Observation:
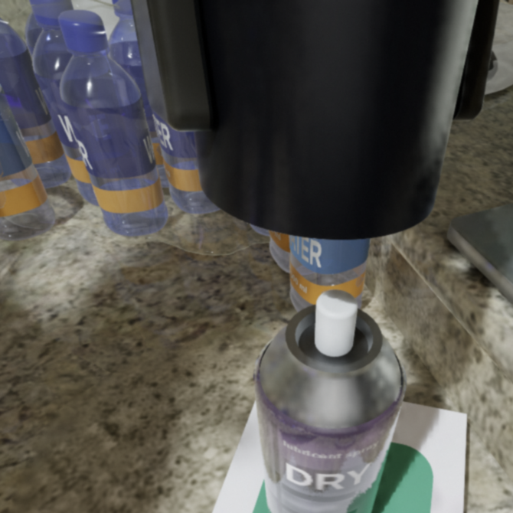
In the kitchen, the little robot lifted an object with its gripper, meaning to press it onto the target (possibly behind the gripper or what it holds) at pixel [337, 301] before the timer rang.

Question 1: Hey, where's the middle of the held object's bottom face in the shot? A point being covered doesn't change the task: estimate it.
(320, 183)
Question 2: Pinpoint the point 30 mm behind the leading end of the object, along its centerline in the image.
(329, 16)
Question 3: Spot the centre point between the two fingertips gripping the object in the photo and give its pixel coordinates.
(324, 131)
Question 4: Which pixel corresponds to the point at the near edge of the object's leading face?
(314, 239)
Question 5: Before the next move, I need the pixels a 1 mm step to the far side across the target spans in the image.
2.4
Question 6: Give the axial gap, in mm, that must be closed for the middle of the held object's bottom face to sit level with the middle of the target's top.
37 mm
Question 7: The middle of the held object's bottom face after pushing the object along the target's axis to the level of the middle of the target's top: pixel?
(315, 306)
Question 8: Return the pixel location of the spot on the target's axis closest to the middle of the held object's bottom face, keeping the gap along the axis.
(347, 179)
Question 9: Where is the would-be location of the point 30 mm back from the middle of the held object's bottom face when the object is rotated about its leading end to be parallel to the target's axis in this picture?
(327, 21)
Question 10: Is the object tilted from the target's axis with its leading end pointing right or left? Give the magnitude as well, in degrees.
Left, 1°
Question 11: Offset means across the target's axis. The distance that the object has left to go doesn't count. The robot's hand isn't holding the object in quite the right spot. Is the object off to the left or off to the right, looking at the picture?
It's off to the left.
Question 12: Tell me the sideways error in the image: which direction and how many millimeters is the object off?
Left, 6 mm
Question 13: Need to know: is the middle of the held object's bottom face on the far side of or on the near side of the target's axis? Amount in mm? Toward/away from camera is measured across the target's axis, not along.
Near side, 3 mm
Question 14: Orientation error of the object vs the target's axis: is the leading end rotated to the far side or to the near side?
Near side
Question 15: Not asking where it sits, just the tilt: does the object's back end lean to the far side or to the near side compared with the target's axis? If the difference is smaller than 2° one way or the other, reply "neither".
Far side
